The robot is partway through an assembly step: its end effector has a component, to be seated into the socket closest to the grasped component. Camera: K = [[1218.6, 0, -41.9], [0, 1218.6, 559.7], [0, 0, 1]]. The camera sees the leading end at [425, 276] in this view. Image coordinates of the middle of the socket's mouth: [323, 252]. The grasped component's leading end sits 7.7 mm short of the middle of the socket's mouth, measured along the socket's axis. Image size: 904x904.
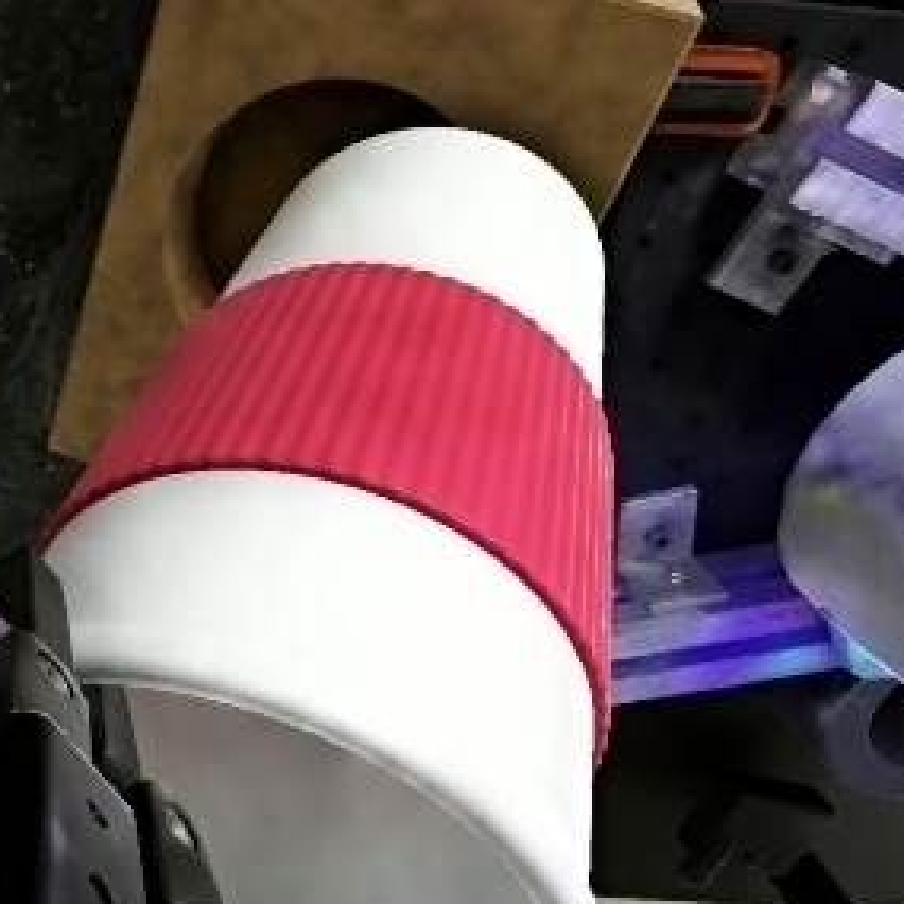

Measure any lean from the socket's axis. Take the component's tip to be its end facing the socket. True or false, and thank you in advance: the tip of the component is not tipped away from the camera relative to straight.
True
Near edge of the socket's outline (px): [399, 89]
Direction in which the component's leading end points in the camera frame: [0.42, -0.66, 0.63]
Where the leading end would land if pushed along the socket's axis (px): [429, 265]
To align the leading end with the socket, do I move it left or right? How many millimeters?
Left, 21.9 mm
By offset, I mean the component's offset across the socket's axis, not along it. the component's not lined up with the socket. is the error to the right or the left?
to the right
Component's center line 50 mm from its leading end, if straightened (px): [394, 359]
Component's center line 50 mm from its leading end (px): [378, 413]
